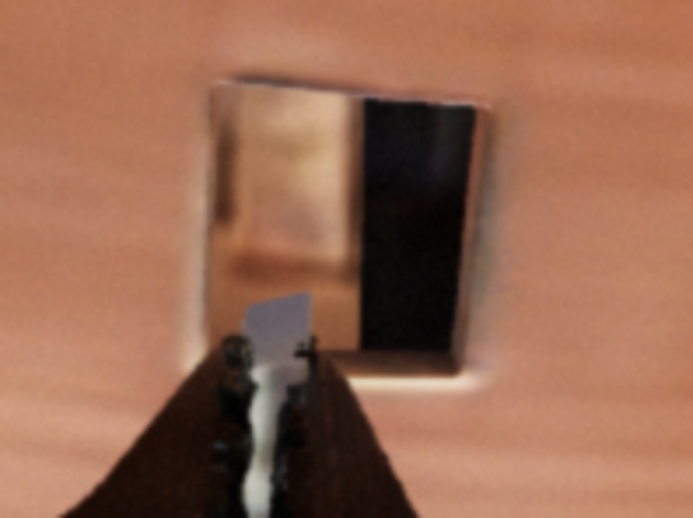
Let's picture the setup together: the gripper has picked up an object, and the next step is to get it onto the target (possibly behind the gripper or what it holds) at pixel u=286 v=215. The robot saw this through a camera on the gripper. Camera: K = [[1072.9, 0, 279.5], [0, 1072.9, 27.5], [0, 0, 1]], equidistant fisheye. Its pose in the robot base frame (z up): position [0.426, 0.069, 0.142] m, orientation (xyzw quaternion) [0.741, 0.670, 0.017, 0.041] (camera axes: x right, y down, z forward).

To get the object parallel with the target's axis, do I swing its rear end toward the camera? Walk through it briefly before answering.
If it were straight, the object would be seen about 23° from end-on
It's seen about 35° from end-on
Its rear end leans 35 - 23 = 12° away from the camera, so its leading end points toward the camera
So: Yes

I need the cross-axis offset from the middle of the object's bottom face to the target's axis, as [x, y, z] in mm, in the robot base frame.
[-7.5, 1.4, 0.0]

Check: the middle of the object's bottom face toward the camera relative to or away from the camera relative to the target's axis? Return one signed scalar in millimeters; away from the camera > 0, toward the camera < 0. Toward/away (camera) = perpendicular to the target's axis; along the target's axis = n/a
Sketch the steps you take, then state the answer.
Leading end at [272, 368], target at [286, 215]
Gap along the axis ≈ 29.9 mm
Pushed straight on, it lands at [281, 274]
Its miss has a component of 59.4 px away from the camera
Scale that way ≈ 7.76 px/mm
Offset = 59.4 / 7.76 = 7.7 mm
So: +7.7

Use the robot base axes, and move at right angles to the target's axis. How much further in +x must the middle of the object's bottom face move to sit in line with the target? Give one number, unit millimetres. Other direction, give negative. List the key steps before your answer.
Move right ≈ -0.1 mm, along [0.19, 0.98, 0.00]
Move away from the camera ≈ -7.7 mm, along [0.98, -0.19, 0.00]
x: -0.1 × 0.19 + -7.7 × 0.98 = -7.6 mm
So: -7.6

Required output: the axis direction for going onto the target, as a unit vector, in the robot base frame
[0.00, 0.00, -1.00]
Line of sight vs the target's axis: 15°
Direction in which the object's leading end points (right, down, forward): [0.05, -0.28, 0.96]
